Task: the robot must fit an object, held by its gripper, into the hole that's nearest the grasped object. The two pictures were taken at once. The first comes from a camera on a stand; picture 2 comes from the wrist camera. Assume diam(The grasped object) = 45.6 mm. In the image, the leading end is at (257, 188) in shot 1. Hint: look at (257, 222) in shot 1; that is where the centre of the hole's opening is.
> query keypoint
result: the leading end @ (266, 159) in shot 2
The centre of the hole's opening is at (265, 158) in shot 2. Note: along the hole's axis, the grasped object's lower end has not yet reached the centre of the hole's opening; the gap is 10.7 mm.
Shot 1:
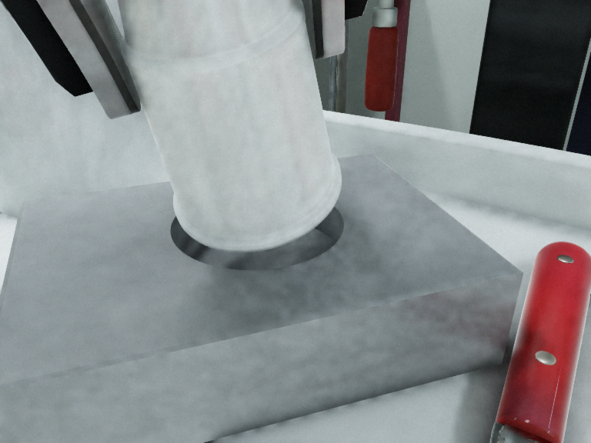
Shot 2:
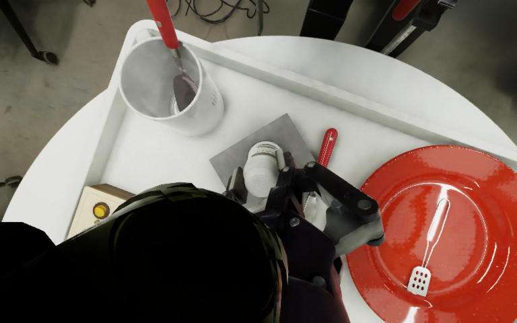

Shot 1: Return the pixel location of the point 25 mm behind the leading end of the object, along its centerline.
(236, 112)
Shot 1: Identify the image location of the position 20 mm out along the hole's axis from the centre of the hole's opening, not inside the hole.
(255, 155)
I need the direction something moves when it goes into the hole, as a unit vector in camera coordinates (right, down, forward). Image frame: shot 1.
[0.00, 0.88, 0.48]
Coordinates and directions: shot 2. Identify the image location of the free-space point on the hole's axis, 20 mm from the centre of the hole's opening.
(265, 158)
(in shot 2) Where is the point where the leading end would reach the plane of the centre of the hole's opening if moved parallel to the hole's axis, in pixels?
(266, 159)
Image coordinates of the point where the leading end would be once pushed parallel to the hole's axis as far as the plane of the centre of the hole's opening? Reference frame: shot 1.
(259, 223)
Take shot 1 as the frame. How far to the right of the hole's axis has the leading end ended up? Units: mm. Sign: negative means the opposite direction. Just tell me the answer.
0.4
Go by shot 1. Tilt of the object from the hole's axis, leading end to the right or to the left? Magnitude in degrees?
9.9° right
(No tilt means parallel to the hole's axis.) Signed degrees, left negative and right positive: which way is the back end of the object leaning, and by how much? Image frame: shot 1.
-9.9°
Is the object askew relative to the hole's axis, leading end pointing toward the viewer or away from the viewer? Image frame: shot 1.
away
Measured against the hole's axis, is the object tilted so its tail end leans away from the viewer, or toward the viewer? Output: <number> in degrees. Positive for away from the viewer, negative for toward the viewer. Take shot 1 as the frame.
-16.9
